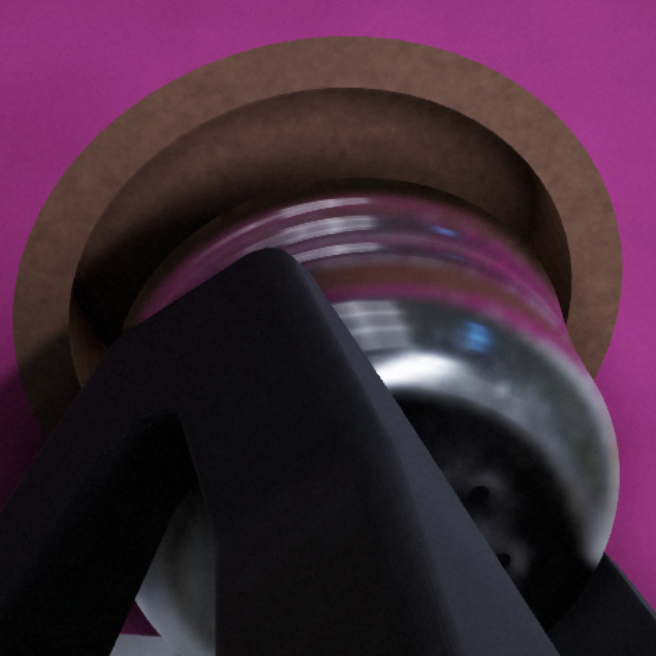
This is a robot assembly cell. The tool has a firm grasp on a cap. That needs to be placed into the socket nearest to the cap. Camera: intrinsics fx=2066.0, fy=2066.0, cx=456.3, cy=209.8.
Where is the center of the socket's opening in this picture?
(326, 313)
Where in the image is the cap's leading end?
(342, 370)
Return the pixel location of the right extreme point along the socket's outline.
(568, 246)
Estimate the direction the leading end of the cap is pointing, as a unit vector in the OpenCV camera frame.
[-0.17, -0.52, 0.83]
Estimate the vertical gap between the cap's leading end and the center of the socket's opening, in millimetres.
1 mm
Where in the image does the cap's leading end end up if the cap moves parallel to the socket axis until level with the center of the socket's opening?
(339, 359)
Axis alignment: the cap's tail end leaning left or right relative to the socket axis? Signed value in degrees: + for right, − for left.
-2
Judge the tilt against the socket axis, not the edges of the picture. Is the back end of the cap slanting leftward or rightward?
It slants leftward.
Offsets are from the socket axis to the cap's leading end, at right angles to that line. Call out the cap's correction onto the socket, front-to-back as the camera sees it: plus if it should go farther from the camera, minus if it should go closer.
-4 mm
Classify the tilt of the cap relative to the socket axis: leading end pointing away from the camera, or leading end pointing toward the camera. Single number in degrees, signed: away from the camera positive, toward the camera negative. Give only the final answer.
-1
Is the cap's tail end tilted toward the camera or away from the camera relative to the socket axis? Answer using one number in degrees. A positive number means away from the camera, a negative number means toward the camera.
1
